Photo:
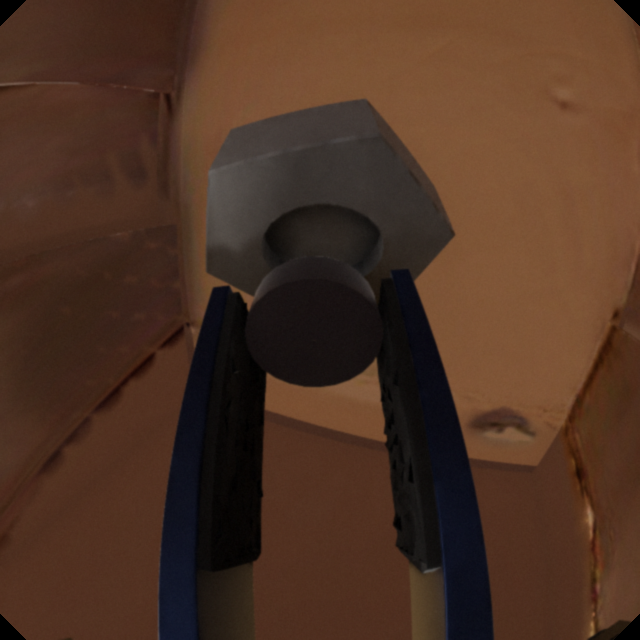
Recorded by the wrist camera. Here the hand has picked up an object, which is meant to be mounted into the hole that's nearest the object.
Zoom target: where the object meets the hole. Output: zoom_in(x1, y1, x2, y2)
zoom_in(190, 140, 420, 370)
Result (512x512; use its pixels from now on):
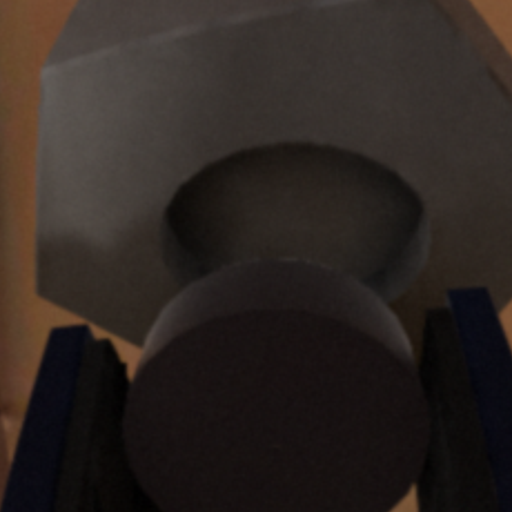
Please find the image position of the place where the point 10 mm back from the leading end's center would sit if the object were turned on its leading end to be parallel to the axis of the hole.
(276, 470)
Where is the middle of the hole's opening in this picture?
(295, 249)
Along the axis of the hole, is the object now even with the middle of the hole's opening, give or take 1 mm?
No
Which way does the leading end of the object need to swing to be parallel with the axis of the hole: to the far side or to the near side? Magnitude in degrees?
24.1 degrees to the near side
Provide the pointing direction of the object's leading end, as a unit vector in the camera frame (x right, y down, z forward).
[0.00, -0.59, 0.81]
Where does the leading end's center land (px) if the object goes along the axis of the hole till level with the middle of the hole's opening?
(278, 248)
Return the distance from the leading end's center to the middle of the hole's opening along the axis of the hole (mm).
18.5
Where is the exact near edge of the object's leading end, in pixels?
(276, 255)
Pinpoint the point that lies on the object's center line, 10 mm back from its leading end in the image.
(275, 443)
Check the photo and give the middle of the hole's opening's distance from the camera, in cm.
8.0 cm
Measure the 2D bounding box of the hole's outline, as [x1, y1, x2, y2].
[158, 142, 431, 329]
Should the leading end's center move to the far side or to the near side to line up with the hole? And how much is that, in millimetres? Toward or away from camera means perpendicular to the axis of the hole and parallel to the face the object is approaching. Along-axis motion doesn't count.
0.2 mm to the far side
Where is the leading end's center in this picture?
(277, 381)
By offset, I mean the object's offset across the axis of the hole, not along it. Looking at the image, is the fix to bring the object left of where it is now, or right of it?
The fix is to bring it right.
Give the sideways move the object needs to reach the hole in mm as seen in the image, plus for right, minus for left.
+1.9 mm
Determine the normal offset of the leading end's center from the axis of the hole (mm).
1.9
